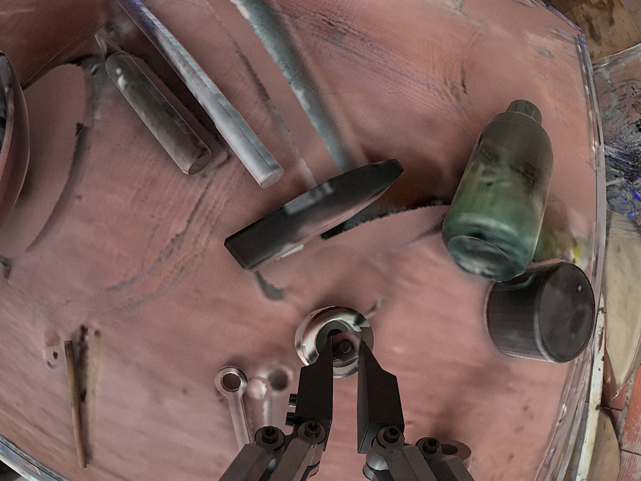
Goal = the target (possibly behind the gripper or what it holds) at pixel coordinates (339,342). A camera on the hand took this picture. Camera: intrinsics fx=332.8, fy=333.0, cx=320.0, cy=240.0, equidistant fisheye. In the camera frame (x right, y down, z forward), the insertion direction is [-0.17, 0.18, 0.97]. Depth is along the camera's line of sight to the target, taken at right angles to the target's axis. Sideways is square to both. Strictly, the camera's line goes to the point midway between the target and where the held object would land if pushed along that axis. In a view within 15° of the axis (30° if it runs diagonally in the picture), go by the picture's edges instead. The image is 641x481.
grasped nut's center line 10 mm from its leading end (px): [345, 346]
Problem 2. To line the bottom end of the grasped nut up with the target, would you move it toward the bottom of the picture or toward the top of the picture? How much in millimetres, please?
up, 1 mm
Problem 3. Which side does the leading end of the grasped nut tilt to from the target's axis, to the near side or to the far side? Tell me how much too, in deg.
far side, 11 degrees
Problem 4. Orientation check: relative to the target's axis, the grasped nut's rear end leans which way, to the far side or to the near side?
near side
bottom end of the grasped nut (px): [343, 346]
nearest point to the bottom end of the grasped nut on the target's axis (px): [341, 344]
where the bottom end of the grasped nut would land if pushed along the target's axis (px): [341, 345]
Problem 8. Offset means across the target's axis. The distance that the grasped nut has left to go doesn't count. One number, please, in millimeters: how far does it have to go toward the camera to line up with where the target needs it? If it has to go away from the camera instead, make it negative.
+2 mm
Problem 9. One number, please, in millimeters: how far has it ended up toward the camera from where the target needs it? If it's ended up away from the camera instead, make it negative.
-2 mm
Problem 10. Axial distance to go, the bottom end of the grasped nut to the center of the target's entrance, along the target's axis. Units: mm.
Hard to tell when looking along the axis: about 0 to 14 mm. A side view would settle it.
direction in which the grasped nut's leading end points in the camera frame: [-0.03, 0.30, 0.95]
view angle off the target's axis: 15 degrees
